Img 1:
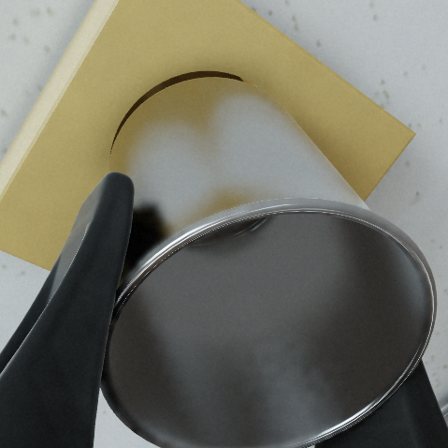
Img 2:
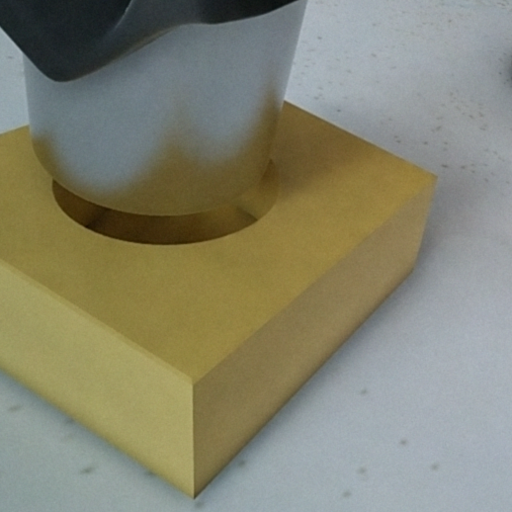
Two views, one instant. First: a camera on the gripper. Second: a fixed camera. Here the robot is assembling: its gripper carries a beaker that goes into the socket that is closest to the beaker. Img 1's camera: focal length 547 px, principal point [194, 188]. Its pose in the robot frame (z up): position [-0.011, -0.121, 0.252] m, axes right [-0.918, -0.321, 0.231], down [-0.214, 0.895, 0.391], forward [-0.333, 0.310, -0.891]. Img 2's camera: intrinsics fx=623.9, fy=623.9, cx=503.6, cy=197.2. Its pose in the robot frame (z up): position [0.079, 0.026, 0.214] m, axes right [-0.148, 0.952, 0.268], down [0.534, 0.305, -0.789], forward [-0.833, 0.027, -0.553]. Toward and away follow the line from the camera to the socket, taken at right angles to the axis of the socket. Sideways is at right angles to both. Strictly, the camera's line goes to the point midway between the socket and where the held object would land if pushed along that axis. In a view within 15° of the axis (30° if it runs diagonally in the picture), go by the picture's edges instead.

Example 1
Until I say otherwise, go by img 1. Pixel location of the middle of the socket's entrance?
[202, 163]

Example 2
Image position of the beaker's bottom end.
[205, 166]

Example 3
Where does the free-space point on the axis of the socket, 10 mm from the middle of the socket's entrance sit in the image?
[209, 174]

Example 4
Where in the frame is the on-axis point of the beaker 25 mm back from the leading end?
[219, 207]

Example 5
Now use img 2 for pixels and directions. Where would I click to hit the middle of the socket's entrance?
[175, 177]

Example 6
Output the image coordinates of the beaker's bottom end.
[159, 148]

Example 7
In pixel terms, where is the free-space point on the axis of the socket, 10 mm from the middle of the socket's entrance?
[174, 152]

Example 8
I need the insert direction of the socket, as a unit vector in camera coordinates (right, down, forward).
[-0.27, 0.79, 0.55]

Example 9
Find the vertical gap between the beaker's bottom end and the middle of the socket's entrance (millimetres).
12

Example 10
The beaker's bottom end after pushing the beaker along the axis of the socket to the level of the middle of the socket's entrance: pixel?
[161, 180]

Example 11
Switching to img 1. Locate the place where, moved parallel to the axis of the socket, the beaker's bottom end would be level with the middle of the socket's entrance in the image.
[196, 154]

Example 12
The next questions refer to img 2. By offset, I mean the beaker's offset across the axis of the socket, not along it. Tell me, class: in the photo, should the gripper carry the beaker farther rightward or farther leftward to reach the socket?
It should carry it farther rightward.

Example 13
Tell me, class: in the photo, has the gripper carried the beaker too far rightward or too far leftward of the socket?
It has carried it too far leftward.

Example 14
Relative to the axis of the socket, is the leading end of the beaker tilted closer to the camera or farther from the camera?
farther

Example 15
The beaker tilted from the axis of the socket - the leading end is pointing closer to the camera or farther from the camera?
farther

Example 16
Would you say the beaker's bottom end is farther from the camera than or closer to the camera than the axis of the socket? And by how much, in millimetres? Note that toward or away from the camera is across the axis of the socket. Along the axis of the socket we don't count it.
1 mm closer

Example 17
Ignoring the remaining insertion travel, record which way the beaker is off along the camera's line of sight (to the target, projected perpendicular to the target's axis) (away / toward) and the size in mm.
Toward, 1 mm

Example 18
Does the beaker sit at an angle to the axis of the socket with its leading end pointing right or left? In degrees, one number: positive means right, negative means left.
-5

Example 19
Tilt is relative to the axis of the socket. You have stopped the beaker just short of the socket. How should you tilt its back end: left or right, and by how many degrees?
Left, 5°
